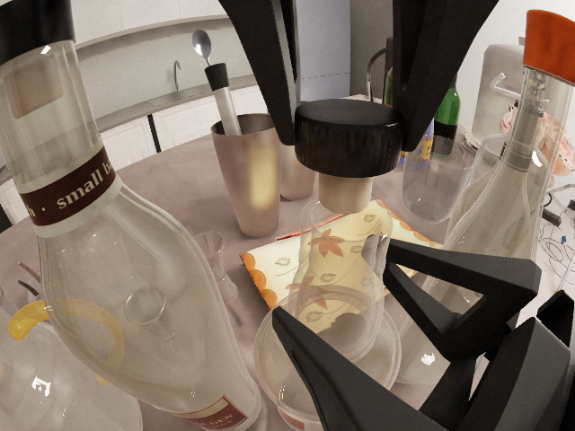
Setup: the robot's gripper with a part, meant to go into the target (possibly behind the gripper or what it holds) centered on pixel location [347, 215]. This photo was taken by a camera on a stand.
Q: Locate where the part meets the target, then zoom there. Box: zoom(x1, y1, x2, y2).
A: zoom(200, 80, 420, 300)
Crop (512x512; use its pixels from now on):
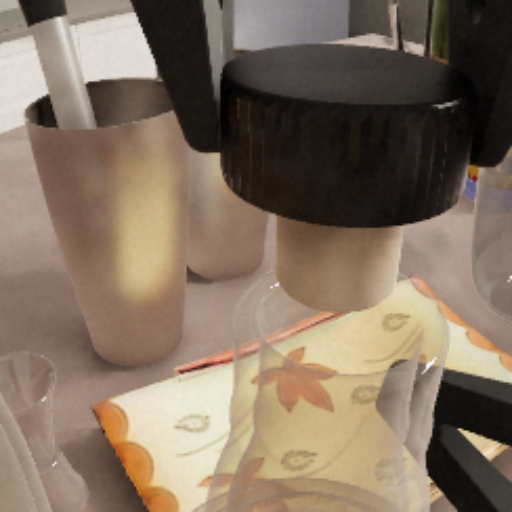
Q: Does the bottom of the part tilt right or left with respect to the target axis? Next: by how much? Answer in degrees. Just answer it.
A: right, 0.2°
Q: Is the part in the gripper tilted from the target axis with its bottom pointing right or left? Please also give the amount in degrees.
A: right, 0.2°
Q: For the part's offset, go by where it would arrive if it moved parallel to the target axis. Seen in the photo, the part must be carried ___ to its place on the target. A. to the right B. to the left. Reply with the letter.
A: A
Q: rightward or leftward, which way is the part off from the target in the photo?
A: leftward
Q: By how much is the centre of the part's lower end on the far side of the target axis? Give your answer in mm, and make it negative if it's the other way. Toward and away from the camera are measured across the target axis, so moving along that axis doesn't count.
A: -2
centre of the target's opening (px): [342, 315]
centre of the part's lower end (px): [335, 280]
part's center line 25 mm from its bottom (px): [347, 89]
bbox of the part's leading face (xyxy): [275, 249, 395, 316]
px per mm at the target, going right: 7.3
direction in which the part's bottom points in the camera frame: [0.05, 0.80, 0.60]
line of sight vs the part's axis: 56.7°
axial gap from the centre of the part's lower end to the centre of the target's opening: 7 mm
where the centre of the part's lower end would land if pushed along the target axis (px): [331, 323]
